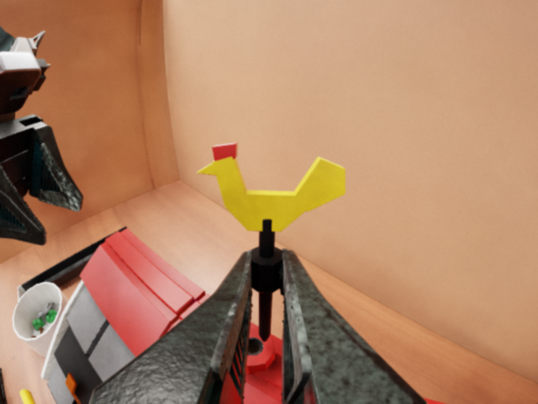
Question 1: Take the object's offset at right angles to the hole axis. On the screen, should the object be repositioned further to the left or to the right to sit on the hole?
It should be repositioned further to the left.

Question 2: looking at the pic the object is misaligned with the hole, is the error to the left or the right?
to the right

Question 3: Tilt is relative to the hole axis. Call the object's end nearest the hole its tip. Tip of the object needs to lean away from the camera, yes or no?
Yes

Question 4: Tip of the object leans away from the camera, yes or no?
No

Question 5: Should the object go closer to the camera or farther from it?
Closer

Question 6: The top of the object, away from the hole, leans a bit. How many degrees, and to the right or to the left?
1.6° to the right

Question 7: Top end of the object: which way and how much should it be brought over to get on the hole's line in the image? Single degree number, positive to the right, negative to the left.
-1.6°
